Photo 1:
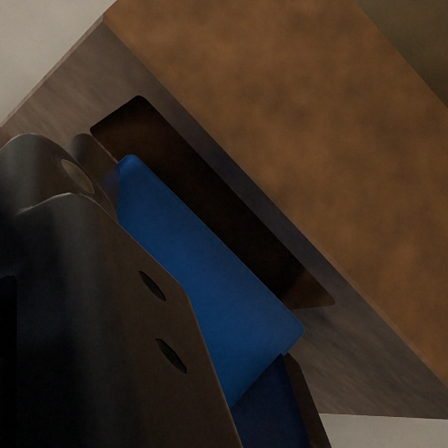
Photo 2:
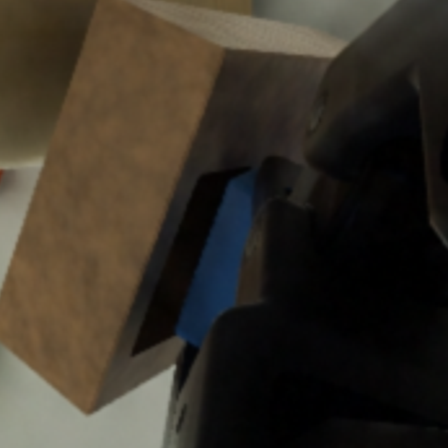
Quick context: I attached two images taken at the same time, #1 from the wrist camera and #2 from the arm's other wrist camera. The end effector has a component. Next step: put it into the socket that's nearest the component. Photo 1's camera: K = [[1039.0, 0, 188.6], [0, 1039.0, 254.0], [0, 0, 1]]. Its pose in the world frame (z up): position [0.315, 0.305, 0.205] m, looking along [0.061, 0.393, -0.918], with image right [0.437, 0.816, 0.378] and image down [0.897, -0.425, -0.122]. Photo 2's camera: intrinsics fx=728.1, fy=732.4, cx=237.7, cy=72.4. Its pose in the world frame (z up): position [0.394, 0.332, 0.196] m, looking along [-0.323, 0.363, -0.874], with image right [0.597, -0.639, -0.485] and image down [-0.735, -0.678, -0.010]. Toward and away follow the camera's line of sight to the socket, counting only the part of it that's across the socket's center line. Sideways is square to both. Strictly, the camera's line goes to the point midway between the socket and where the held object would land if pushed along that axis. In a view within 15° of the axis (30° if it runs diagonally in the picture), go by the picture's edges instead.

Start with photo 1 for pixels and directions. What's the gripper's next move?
Tilt the component's rear end 4° to the near side, pivoting on its leading end. Roll it 5° clockwise, as seen from its rear end. Move the component 3 mm left and 4 mm to the near side. Then slide it straight in.
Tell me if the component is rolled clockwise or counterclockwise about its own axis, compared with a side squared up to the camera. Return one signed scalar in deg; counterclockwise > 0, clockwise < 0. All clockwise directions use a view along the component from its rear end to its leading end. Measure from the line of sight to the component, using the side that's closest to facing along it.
-7
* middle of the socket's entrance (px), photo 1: (208, 213)
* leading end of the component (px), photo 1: (204, 246)
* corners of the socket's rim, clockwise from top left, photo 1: (87, 130), (138, 90), (340, 303), (266, 314)
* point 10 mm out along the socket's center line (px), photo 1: (161, 266)
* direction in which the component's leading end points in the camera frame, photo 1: [0.66, -0.70, 0.28]
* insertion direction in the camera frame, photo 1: [0.62, -0.70, 0.35]
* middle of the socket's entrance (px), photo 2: (194, 257)
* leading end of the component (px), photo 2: (219, 244)
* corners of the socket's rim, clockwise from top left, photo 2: (198, 175), (254, 163), (190, 327), (128, 360)
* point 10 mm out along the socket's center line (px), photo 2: (236, 285)
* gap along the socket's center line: 2 mm
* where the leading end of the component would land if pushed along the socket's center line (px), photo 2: (210, 238)
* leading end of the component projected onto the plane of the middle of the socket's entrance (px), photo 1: (215, 234)
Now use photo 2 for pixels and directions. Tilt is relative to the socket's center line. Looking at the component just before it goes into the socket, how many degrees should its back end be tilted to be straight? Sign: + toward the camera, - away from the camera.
+4°
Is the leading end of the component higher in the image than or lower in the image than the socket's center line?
higher
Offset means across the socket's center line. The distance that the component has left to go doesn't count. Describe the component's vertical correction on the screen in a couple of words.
Move it down
